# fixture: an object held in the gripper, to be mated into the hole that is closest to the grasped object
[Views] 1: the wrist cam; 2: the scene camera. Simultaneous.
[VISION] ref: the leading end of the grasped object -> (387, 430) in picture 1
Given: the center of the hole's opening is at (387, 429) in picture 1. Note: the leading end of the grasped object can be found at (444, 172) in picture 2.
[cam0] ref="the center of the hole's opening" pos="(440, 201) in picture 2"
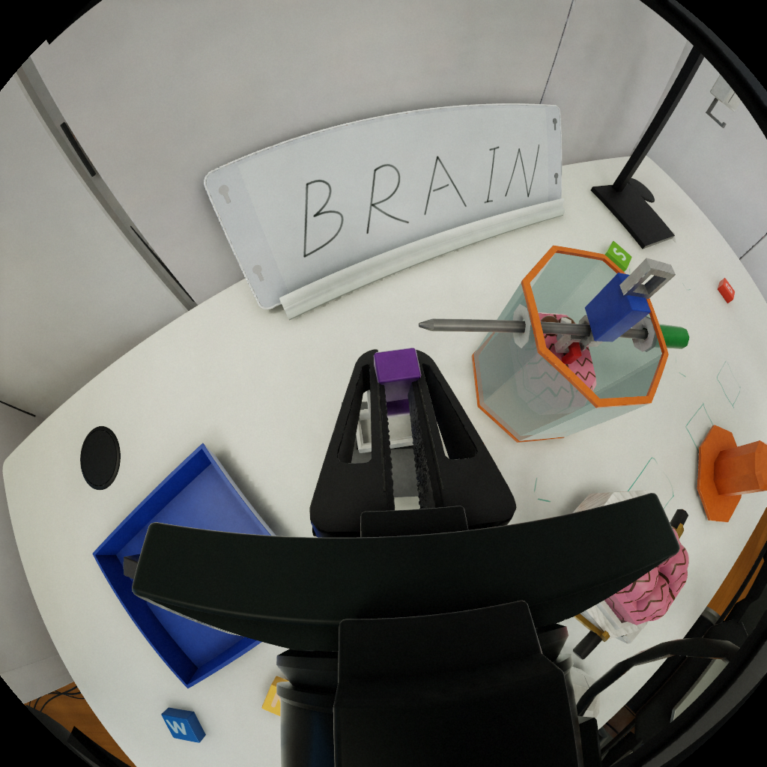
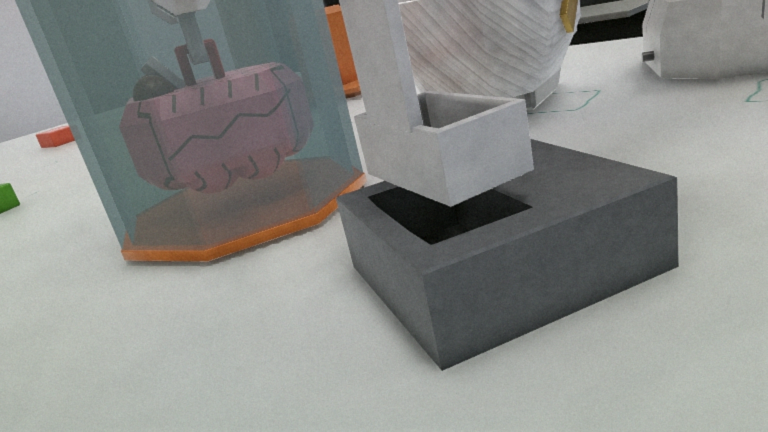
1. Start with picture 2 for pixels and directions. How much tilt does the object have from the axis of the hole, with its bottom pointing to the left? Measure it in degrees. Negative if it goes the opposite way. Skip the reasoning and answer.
-1

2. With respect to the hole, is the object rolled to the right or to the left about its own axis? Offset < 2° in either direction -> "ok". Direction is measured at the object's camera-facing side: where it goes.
Right

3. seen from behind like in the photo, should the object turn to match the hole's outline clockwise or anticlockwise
clockwise

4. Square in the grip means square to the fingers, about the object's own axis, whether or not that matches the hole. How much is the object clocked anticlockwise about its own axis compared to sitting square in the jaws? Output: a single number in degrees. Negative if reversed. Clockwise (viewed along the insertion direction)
7

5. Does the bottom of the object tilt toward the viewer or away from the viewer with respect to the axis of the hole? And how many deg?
1° away

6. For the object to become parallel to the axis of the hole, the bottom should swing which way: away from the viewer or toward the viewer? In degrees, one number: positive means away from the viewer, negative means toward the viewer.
-1
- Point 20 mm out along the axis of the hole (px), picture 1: (388, 423)
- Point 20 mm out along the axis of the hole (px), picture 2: (425, 123)
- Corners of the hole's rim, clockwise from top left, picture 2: (365, 197), (448, 169), (533, 207), (428, 246)
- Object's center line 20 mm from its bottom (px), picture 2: (428, 91)
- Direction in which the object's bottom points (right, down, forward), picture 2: [0.22, 0.90, 0.38]
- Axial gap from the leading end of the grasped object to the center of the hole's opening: 7 mm
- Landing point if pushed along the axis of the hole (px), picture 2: (448, 199)
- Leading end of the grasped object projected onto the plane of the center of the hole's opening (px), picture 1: (386, 432)
